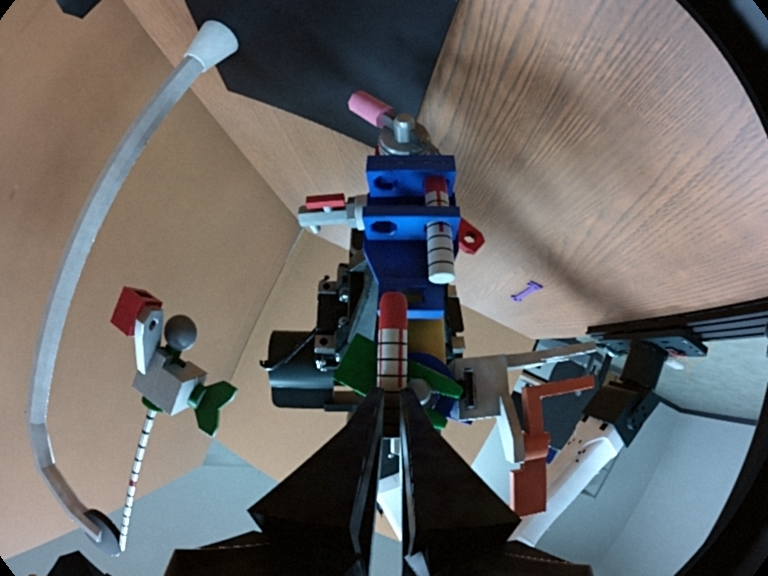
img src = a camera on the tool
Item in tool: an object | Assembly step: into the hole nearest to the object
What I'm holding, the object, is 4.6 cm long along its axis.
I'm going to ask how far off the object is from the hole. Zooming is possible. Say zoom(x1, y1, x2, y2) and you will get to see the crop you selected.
zoom(300, 120, 540, 360)
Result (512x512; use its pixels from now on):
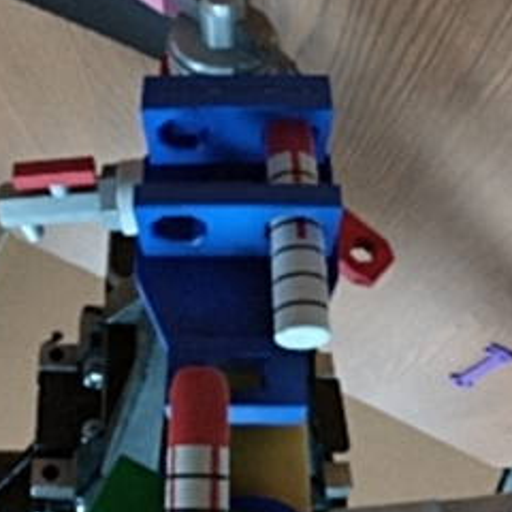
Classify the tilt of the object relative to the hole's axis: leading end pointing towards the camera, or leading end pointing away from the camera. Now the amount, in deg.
4° towards
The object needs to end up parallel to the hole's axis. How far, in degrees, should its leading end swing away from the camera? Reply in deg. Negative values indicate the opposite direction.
+4
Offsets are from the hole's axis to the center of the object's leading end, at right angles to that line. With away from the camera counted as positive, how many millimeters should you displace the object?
4 mm
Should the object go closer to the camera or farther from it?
Farther
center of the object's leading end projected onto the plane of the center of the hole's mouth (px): (201, 218)
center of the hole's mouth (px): (179, 230)
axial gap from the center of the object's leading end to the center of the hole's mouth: 27 mm
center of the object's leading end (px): (199, 371)
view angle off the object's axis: 76°
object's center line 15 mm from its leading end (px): (198, 469)
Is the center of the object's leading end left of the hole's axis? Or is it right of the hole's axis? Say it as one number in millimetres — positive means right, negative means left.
+4
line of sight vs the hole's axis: 60°
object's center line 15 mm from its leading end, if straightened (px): (198, 468)
